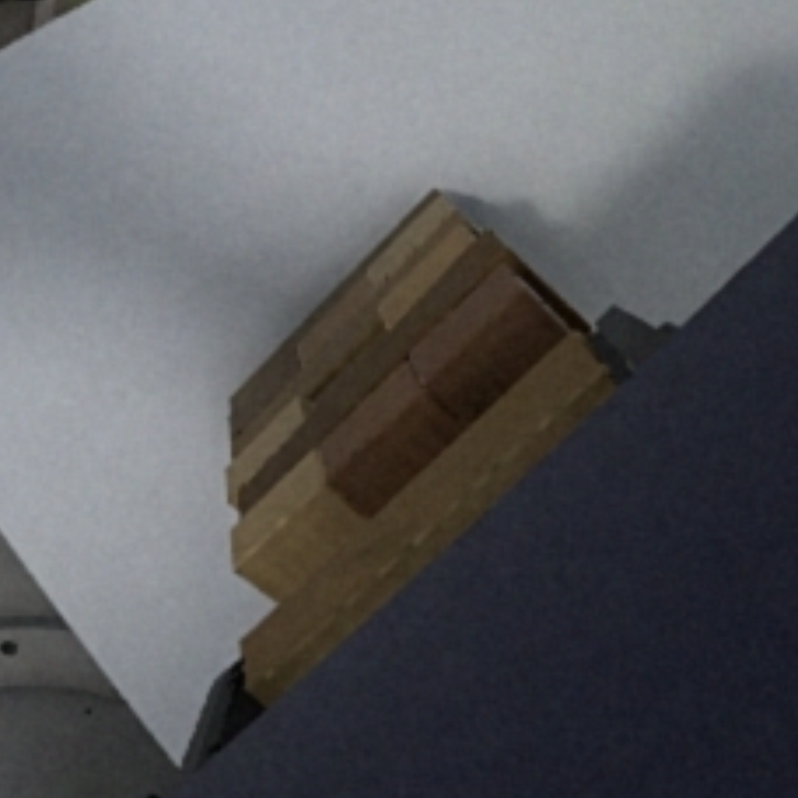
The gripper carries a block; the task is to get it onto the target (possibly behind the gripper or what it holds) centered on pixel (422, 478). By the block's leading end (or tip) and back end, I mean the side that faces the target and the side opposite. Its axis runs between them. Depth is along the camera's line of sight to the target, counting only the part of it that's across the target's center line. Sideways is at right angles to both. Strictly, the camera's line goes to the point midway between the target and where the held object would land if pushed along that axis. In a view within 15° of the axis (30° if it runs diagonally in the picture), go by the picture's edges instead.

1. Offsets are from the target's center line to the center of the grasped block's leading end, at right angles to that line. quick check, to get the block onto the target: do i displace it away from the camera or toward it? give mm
away from the camera, 1.6 mm
